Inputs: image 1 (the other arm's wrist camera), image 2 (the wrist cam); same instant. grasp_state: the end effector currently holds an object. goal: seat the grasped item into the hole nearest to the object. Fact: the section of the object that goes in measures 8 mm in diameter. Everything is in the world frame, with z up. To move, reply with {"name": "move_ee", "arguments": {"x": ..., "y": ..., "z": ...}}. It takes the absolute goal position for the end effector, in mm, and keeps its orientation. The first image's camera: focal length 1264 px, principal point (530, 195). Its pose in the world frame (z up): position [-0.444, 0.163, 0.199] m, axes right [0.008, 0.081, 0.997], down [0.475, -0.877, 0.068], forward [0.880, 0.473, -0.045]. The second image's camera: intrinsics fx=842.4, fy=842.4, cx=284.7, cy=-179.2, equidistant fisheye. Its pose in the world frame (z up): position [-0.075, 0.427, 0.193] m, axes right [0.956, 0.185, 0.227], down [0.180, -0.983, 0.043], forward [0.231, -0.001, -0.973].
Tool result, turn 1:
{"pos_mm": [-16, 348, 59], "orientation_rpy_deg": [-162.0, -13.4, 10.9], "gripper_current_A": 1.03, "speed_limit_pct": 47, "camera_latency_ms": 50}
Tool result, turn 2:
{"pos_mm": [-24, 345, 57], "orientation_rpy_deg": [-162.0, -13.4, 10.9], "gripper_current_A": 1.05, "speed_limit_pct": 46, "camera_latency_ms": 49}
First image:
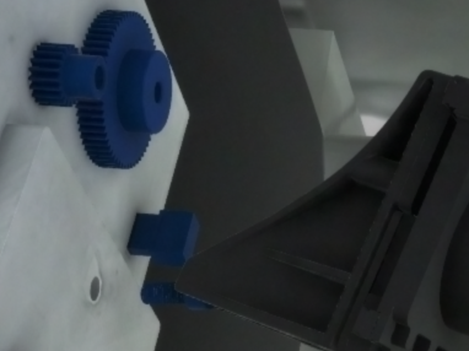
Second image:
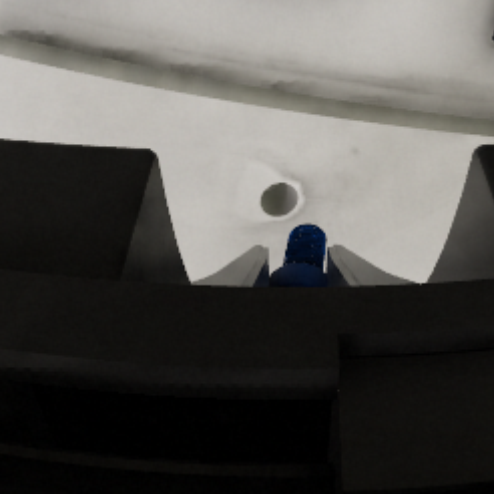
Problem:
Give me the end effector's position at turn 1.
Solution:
[-16, 348, 59]
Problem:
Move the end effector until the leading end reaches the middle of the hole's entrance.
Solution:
{"name": "move_ee", "arguments": {"x": -26, "y": 345, "z": 38}}
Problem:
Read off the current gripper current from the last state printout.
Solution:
1.05 A
